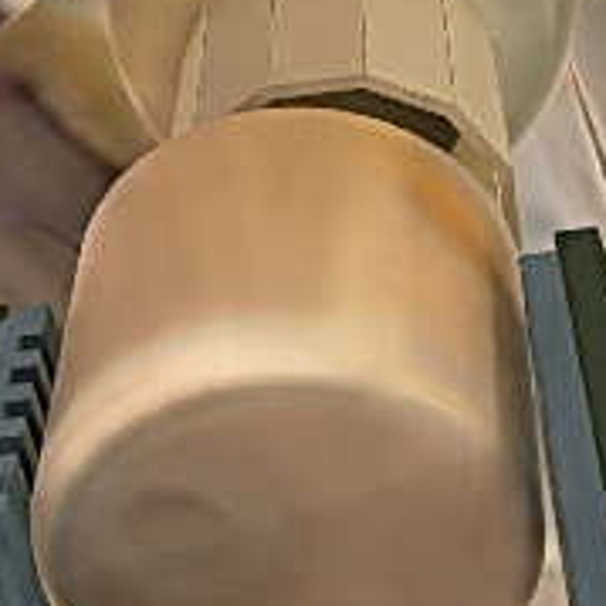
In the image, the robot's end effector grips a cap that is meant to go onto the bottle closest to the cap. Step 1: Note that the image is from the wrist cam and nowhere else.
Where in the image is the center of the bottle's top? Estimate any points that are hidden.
(341, 230)
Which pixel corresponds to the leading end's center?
(298, 291)
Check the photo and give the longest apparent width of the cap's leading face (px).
441 px
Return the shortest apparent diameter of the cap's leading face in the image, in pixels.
349 px
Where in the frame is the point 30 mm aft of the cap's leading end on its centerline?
(293, 539)
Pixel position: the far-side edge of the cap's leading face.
(298, 455)
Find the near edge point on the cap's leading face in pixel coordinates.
(298, 103)
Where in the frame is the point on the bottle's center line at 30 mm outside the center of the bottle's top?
(343, 450)
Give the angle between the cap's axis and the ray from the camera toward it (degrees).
38 degrees
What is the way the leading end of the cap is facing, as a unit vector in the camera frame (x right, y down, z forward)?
[0.04, -0.53, 0.85]
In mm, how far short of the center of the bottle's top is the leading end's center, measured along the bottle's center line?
9.4 mm
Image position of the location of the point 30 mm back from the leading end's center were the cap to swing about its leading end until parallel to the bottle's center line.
(292, 537)
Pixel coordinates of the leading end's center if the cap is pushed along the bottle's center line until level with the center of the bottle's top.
(299, 231)
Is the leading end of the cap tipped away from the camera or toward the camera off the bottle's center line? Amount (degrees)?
0 degrees
